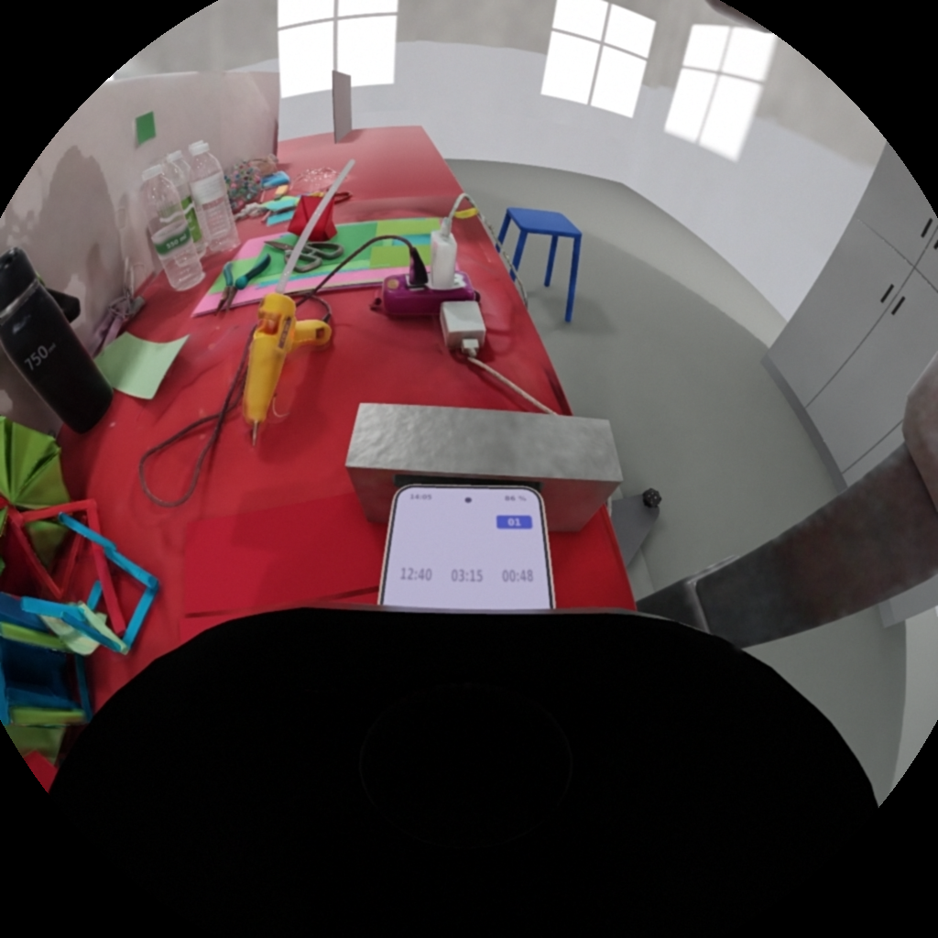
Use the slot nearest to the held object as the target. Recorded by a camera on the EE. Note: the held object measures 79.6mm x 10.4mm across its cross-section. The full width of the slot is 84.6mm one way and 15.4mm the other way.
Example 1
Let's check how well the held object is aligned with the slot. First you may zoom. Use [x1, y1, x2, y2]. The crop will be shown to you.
[310, 360, 610, 660]
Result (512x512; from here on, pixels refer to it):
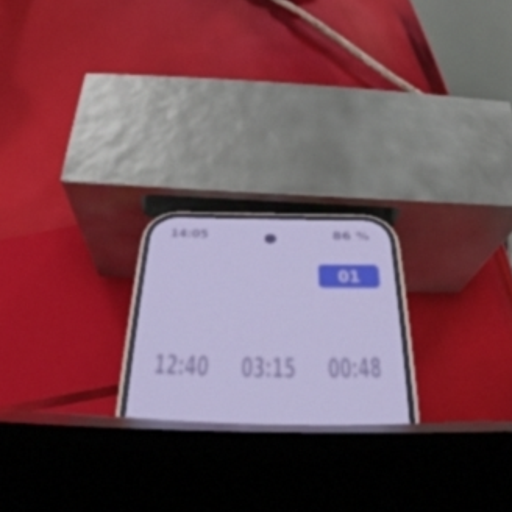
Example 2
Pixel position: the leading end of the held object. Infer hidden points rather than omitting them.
[270, 220]
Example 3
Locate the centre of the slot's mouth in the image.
[271, 213]
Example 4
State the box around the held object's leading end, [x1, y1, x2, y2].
[161, 209, 379, 230]
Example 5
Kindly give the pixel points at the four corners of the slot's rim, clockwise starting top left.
[139, 193], [402, 207], [391, 229], [144, 217]
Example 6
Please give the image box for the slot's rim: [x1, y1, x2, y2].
[139, 193, 402, 229]
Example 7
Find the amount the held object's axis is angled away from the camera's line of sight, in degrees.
53°
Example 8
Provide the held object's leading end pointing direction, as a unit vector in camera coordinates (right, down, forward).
[0.01, -0.76, 0.64]
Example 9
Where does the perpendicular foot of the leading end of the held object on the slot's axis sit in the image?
[270, 225]
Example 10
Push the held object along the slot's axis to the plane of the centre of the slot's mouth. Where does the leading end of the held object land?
[270, 207]
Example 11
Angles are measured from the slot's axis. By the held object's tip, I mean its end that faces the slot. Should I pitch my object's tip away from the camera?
No.
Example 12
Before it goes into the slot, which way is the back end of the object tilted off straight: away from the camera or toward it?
The back end is tilted 9° toward the camera.
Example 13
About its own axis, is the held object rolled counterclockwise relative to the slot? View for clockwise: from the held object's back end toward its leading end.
yes
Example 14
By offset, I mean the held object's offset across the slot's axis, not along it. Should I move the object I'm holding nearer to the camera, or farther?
I should move it farther.
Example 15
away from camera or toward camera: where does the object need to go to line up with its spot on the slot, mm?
away from camera, 3.4 mm
